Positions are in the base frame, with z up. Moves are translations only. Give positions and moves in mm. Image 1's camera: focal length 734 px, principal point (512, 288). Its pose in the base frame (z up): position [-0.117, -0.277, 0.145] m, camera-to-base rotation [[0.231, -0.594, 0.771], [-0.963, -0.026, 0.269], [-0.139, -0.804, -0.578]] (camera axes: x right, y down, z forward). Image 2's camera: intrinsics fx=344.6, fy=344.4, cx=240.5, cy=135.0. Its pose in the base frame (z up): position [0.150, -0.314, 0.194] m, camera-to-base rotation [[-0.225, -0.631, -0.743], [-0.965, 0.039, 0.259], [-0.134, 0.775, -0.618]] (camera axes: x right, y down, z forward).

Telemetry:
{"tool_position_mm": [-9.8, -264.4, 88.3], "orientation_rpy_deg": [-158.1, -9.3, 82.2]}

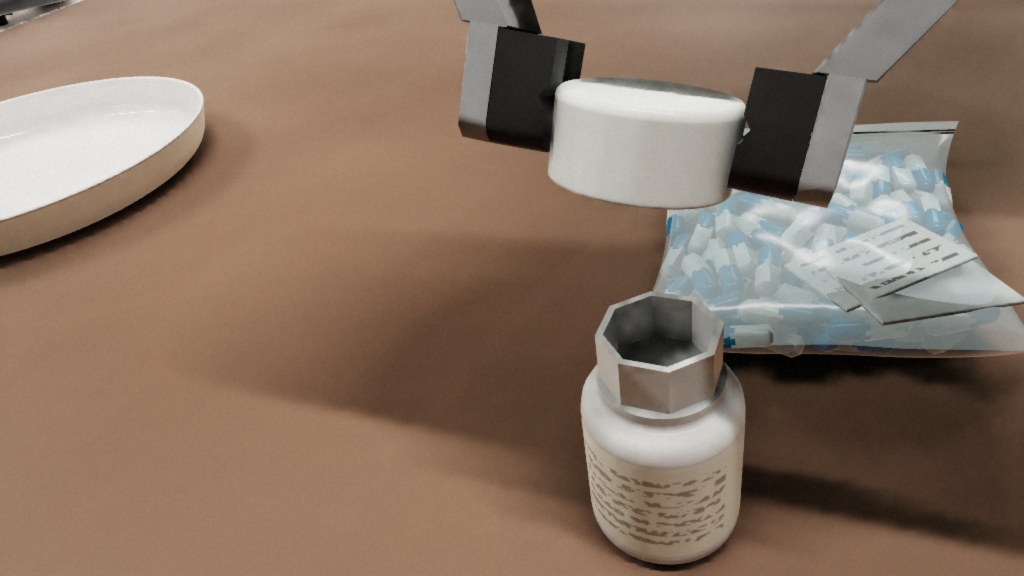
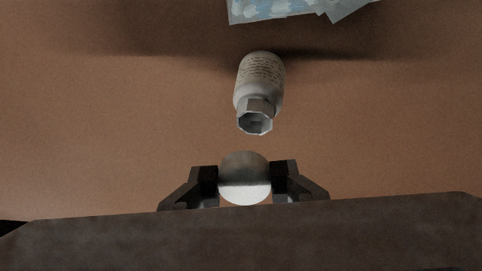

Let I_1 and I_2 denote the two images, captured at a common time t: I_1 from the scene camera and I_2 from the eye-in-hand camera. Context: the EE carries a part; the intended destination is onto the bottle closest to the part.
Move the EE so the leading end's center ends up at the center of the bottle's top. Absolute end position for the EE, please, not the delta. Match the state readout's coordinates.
[-7.3, -266.8, 55.2]

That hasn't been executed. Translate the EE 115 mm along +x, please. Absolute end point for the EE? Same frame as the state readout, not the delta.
[105.2, -264.4, 88.3]
